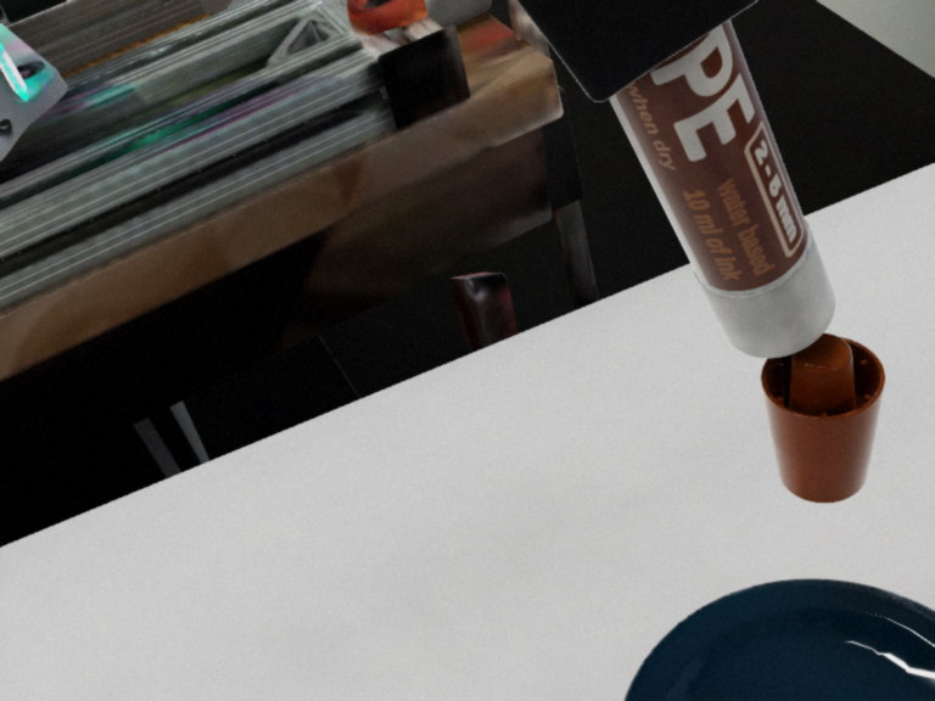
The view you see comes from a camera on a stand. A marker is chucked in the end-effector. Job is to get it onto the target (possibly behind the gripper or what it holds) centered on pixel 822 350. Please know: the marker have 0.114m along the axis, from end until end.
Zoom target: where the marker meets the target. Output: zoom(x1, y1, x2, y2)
zoom(650, 160, 930, 440)
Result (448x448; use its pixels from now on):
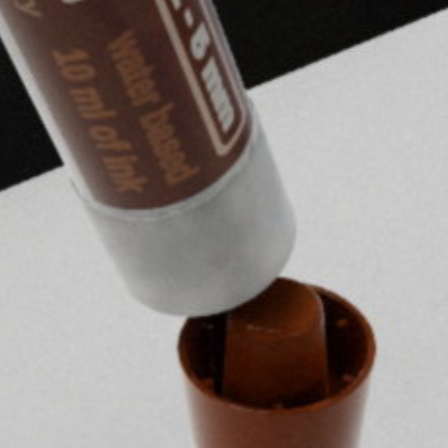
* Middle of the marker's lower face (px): [204, 244]
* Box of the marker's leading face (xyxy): [116, 172, 297, 318]
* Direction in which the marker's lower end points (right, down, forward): [0.44, 0.57, 0.70]
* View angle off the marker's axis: 39.8°
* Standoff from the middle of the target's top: 2.4 mm
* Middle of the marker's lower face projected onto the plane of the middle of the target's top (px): [205, 261]
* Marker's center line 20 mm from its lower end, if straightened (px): [198, 83]
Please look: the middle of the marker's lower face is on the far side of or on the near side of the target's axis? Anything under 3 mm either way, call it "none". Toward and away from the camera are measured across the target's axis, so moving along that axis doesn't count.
Far side
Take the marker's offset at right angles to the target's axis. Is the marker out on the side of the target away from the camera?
Yes
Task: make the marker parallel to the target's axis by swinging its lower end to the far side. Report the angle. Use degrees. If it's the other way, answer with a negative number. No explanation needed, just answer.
-9.8
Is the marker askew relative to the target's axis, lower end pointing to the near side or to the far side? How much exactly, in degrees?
9.8° to the far side
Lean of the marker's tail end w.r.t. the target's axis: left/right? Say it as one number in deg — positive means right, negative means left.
-12.7
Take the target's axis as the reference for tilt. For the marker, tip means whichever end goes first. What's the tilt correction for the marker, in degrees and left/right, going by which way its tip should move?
12.7° left
